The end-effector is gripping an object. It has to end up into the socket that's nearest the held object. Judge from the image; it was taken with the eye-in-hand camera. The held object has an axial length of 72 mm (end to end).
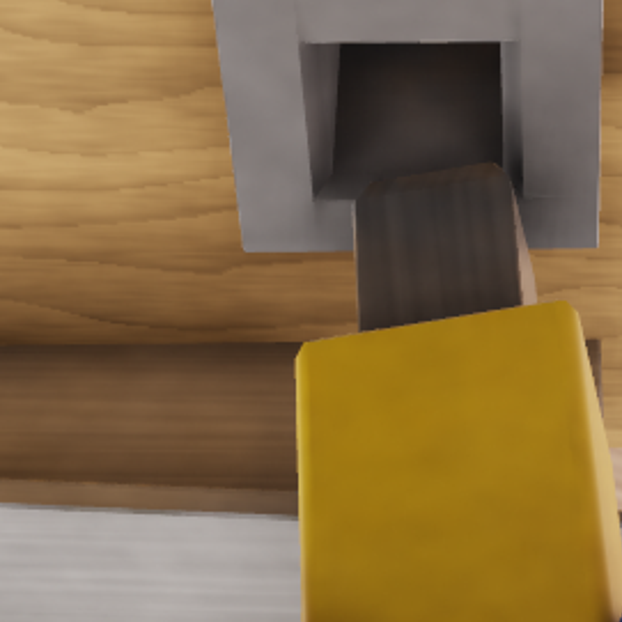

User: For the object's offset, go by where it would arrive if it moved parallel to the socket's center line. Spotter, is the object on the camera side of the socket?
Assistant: No

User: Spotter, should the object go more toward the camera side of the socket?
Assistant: Yes

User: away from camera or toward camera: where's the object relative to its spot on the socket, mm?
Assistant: away from camera, 8.2 mm

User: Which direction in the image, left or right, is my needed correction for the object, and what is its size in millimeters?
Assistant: Left, 2.4 mm

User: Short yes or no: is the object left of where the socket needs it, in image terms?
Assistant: No

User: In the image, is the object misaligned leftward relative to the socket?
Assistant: No

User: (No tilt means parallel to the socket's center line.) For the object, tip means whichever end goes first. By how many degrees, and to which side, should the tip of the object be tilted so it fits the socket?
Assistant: 4° to the right

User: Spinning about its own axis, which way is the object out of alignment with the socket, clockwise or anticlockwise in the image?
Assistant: It's out anticlockwise.

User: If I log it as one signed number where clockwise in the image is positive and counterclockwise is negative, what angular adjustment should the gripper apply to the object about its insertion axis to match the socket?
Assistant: 9°
